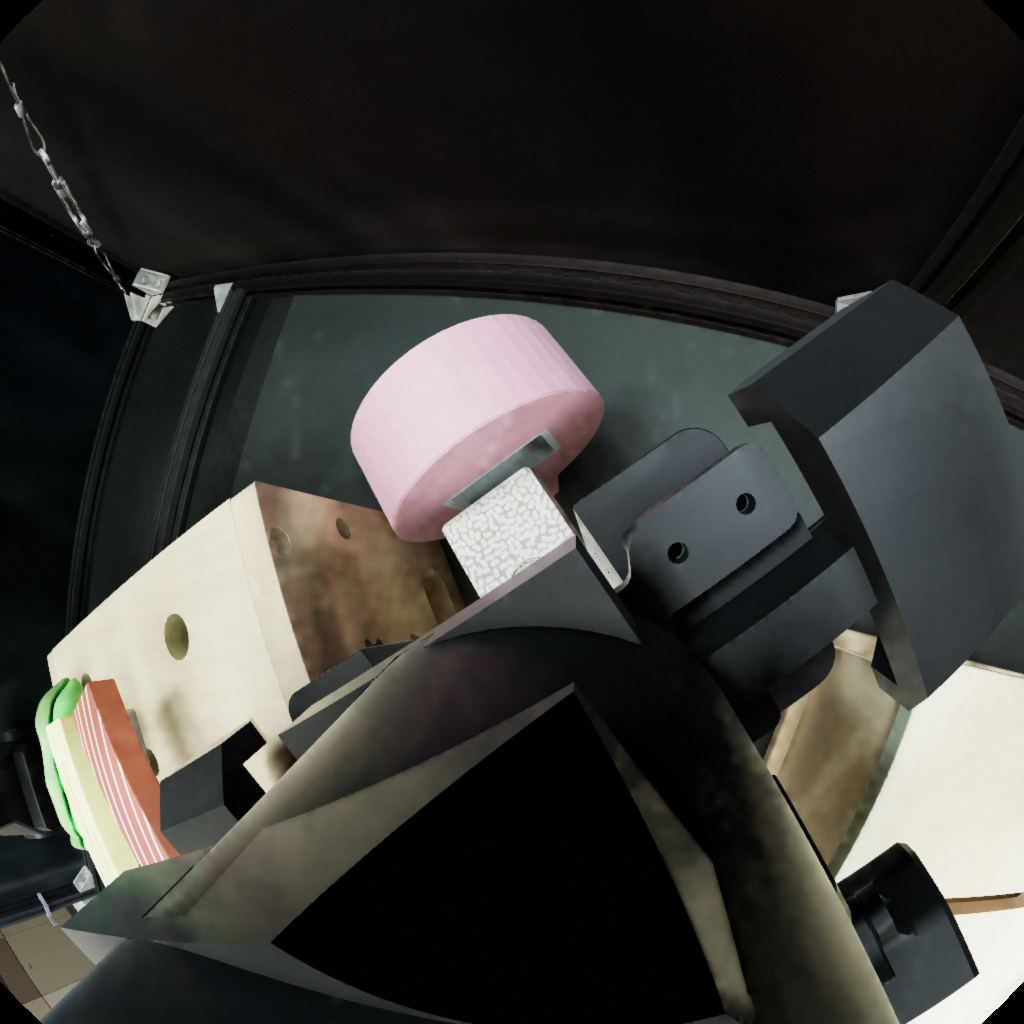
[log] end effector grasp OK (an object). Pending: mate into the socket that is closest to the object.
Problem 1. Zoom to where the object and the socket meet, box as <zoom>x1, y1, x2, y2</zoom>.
<zoom>350, 360, 590, 600</zoom>
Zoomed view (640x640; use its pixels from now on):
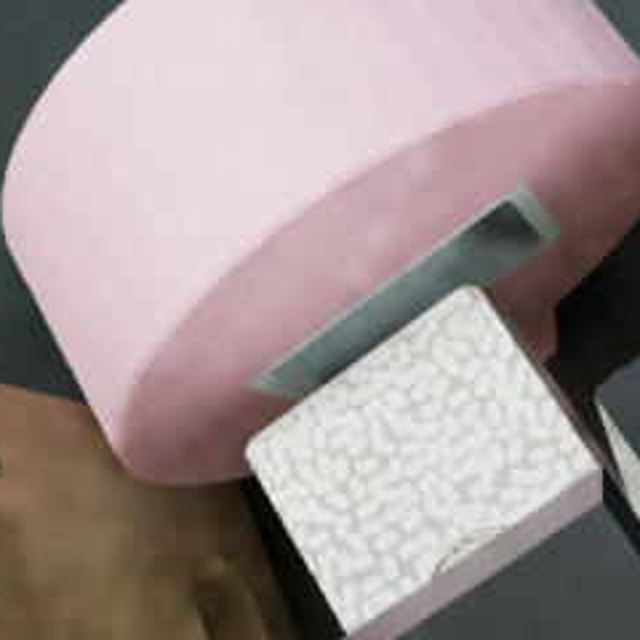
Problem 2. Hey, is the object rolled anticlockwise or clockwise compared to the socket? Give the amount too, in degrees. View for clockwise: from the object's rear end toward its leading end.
1 degree clockwise
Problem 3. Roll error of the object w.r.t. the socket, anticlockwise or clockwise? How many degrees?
1 degree clockwise
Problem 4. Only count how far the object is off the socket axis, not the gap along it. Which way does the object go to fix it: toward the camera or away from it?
Toward the camera, 4 mm.
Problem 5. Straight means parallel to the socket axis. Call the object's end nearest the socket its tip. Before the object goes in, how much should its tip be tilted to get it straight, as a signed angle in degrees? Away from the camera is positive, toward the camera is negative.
-5°
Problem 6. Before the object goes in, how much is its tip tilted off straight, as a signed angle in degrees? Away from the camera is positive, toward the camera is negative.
+5°
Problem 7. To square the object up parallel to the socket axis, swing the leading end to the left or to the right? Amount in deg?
1 degree left
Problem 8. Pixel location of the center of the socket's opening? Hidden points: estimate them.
[412, 304]
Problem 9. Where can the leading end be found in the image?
[382, 381]
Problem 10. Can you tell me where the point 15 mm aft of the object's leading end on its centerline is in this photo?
[439, 473]
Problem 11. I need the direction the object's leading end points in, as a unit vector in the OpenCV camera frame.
[-0.50, -0.79, 0.35]
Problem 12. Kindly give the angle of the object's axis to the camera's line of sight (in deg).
67
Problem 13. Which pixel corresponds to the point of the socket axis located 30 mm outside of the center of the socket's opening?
[537, 496]
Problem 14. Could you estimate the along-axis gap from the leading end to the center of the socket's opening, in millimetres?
5
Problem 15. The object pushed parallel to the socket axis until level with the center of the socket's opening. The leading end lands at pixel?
[361, 348]
